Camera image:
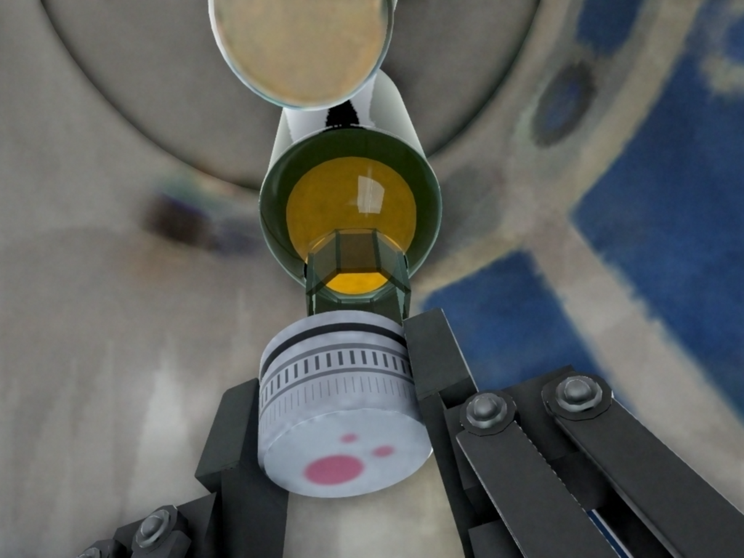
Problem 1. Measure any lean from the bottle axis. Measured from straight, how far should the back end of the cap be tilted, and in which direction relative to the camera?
3°, toward the camera

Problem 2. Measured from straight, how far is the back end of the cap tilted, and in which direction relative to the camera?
3°, away from the camera

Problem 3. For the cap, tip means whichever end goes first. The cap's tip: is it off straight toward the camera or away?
Toward, by 3°.

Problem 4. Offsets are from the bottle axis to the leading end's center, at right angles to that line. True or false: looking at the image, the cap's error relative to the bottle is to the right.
False

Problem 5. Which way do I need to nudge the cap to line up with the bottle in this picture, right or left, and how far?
Right, 4 mm

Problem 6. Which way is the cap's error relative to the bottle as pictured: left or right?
Left

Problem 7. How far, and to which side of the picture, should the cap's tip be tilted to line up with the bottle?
4° to the right

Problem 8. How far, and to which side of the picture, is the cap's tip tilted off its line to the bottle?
4° to the left
